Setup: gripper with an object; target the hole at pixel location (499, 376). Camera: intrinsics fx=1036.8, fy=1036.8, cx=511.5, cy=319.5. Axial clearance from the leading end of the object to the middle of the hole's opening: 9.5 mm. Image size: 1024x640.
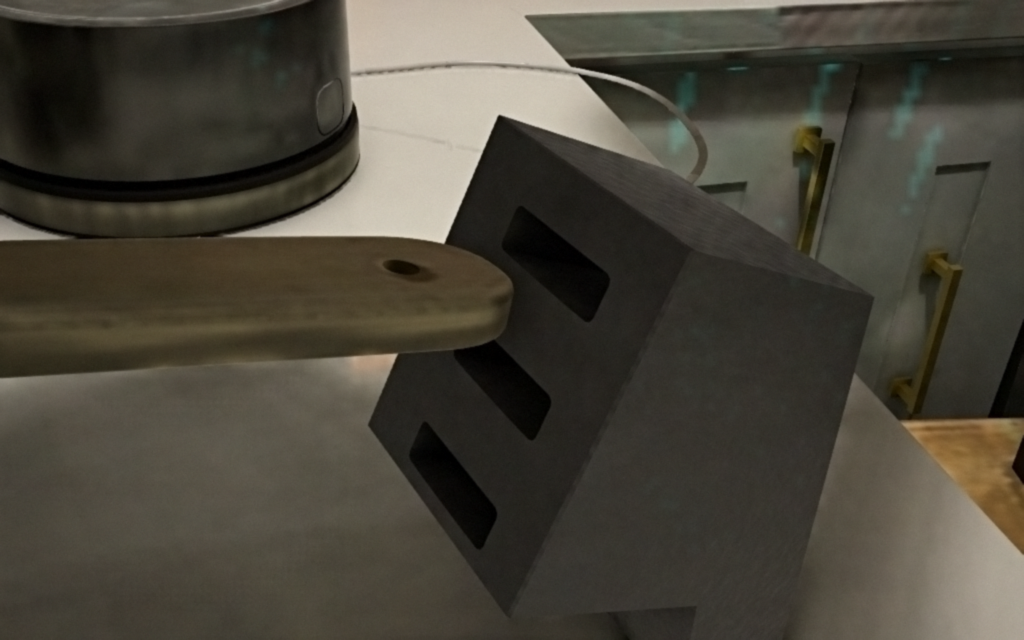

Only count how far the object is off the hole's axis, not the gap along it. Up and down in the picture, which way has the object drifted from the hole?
Up
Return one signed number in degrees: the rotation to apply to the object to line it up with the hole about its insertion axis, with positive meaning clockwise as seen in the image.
4
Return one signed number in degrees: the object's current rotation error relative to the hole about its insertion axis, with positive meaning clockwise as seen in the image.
-4
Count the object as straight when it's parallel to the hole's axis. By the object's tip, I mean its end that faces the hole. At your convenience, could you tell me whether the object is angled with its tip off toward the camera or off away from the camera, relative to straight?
Toward
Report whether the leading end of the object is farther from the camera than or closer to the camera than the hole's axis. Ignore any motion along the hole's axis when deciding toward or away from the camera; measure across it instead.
Closer
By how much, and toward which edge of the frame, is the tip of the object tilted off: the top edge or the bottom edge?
11° toward the top edge
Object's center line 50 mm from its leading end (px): (199,300)
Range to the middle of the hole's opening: 18.5 cm
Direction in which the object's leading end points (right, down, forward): [0.82, -0.05, 0.57]
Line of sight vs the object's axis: 56°
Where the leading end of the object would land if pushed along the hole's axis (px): (537,295)
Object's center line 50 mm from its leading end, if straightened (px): (211,233)
